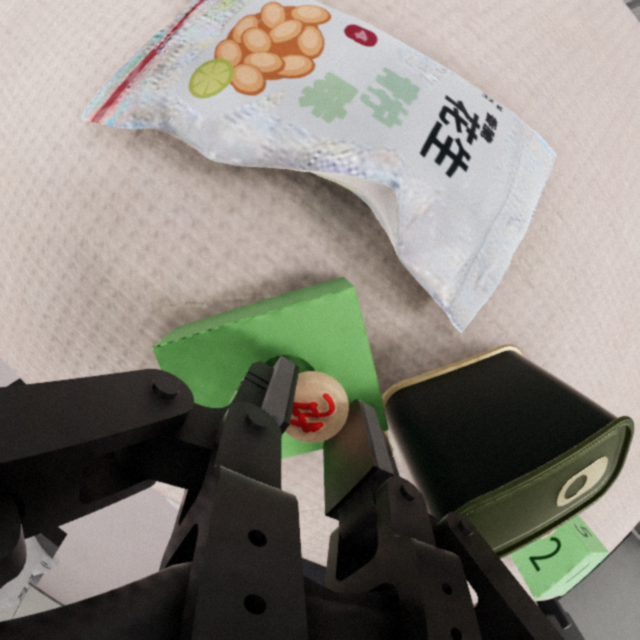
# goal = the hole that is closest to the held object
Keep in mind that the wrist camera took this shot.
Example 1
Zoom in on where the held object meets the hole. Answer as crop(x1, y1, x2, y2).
crop(220, 250, 430, 460)
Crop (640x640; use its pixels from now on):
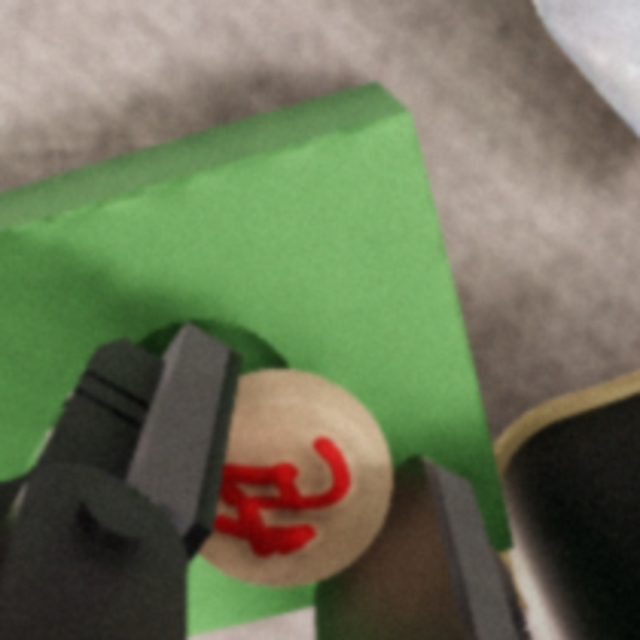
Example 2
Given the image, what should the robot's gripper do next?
Swing the held object's tail end 3° farther from the camera, pivoting on its leading end. Shift the held object 0.0092 m left and 0.0022 m farther from the camera. Then slide it straight in.
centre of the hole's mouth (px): (204, 409)
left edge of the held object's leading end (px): (177, 459)
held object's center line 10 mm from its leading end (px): (280, 500)
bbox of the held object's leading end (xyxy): [177, 364, 381, 546]
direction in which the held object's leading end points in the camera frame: [-0.03, -0.20, 0.98]
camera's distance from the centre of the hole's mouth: 13.2 cm
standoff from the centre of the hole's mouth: 0.0180 m
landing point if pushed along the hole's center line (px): (273, 394)
